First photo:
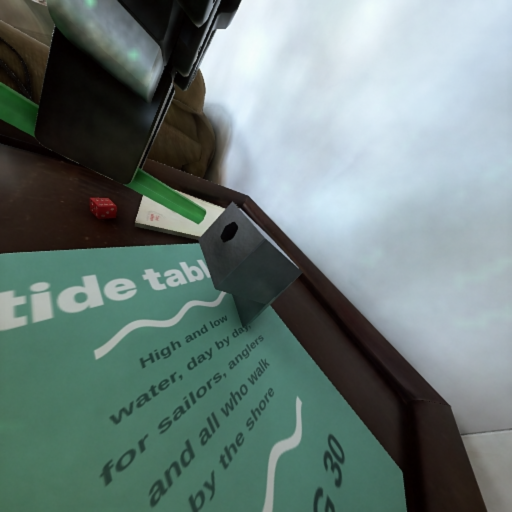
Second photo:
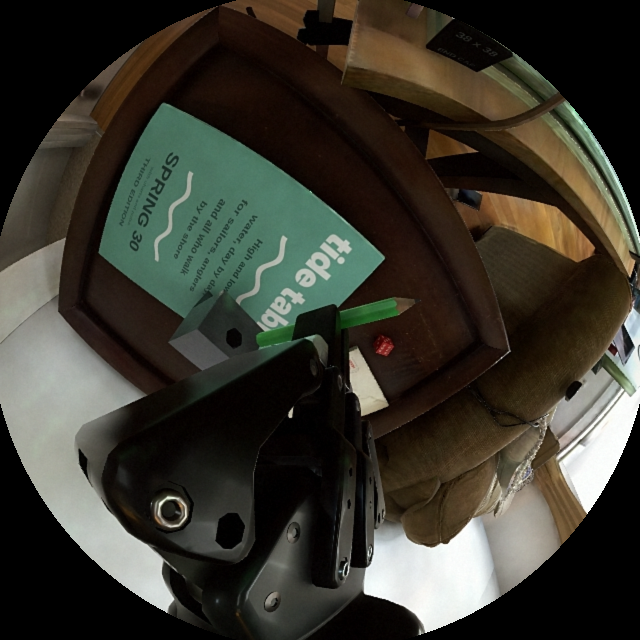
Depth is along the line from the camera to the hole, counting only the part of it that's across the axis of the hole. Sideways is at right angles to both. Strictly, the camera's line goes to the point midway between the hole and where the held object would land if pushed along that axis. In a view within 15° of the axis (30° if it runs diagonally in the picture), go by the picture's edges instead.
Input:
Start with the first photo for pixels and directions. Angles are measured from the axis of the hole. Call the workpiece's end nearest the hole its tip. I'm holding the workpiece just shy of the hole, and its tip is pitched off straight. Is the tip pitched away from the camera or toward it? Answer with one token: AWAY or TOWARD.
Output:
TOWARD
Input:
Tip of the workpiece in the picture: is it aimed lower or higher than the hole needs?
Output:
higher
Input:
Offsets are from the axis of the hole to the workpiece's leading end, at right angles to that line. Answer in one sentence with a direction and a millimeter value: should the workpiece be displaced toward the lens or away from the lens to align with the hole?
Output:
It should be displaced 10.8 mm toward the lens.
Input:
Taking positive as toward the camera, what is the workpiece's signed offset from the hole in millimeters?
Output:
-10.8 mm
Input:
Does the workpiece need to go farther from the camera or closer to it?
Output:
Closer to the camera, by 10.8 mm.
